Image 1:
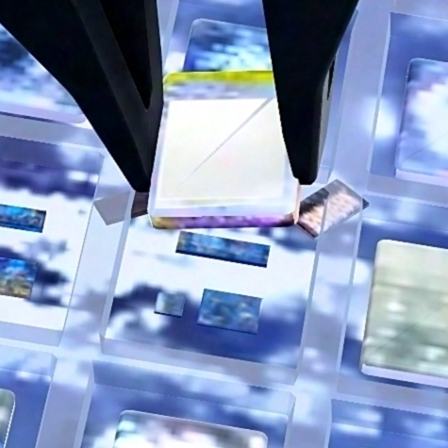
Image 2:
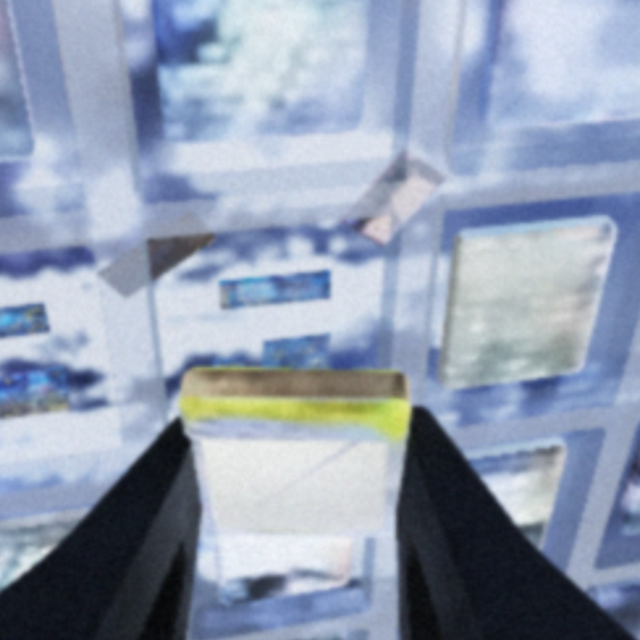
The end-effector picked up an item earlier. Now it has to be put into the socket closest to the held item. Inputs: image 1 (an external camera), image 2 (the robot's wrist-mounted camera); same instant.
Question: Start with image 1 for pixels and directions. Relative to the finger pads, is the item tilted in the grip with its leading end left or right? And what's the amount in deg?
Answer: 0 degrees

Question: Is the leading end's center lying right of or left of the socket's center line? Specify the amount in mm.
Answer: right, 0.2 mm

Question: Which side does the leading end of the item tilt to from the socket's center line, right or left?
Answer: right

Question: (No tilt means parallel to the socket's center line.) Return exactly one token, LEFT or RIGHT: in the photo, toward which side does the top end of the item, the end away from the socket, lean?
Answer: LEFT

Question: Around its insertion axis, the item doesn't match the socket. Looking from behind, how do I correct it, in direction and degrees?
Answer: Clockwise by 3°

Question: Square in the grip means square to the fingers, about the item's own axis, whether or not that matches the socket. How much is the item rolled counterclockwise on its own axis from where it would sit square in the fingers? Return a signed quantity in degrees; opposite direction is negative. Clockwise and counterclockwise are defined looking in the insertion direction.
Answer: 3

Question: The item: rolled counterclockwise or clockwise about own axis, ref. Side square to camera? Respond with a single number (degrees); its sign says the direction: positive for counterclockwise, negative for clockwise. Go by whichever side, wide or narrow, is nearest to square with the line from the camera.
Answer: -15

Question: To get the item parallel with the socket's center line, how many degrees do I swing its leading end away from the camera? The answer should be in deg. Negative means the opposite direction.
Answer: -9

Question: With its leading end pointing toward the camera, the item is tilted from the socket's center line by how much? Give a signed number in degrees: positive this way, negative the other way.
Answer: -9

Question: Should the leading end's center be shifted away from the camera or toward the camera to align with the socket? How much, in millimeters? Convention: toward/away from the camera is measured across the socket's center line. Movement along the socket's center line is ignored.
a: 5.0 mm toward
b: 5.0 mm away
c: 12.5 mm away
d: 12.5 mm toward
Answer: a

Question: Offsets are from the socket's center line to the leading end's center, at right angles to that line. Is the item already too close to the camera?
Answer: No

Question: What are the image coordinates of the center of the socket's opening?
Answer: [216, 260]

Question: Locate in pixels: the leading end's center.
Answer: [231, 157]

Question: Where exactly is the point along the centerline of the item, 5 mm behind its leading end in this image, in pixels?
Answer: [227, 140]

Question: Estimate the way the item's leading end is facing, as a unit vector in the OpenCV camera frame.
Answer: [0.15, 0.57, 0.81]

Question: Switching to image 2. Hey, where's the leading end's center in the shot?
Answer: [300, 439]

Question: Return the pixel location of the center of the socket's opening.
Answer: [277, 350]

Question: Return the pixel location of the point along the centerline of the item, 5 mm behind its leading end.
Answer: [298, 476]

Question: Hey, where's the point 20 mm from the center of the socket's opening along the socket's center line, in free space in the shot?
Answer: [298, 456]

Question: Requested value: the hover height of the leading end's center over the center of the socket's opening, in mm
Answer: 21.6 mm

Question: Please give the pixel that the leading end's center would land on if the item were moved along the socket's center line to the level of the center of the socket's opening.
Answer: [276, 326]

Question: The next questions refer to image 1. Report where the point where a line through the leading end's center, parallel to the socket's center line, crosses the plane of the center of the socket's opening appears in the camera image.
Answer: [220, 241]
